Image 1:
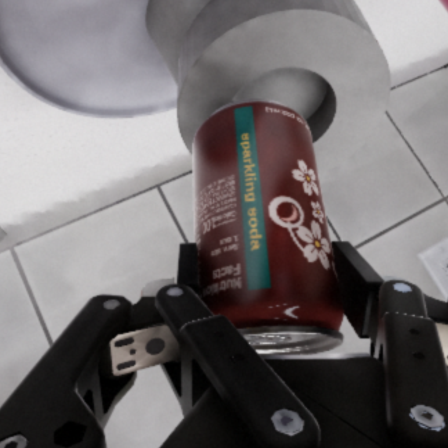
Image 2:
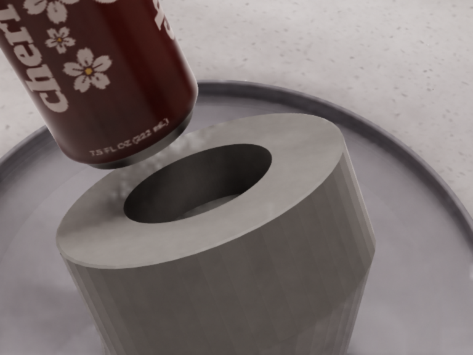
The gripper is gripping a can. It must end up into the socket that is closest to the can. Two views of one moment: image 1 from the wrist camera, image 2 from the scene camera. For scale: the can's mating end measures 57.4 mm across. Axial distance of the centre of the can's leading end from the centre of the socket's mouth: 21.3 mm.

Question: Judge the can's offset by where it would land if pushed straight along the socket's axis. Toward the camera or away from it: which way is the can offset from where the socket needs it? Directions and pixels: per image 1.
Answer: Toward

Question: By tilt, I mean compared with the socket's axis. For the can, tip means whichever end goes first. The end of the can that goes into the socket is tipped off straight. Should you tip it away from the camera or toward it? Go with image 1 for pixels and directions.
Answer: away

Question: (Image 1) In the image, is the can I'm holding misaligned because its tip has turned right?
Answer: Yes

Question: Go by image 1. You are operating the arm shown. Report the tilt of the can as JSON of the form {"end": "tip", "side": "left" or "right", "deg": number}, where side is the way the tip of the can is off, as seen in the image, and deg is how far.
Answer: {"end": "tip", "side": "right", "deg": 3}
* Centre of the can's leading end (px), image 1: (249, 130)
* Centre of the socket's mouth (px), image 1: (281, 116)
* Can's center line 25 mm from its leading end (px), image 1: (253, 172)
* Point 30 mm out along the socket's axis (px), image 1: (289, 154)
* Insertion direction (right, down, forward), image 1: [-0.02, -0.79, 0.62]
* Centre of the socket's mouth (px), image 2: (197, 181)
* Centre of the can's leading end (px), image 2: (138, 132)
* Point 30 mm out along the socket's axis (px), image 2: (169, 110)
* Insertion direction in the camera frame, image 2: [0.33, 0.87, 0.38]
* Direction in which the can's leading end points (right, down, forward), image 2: [0.37, 0.76, 0.53]
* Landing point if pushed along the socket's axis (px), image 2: (158, 180)
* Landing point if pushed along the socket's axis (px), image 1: (246, 104)
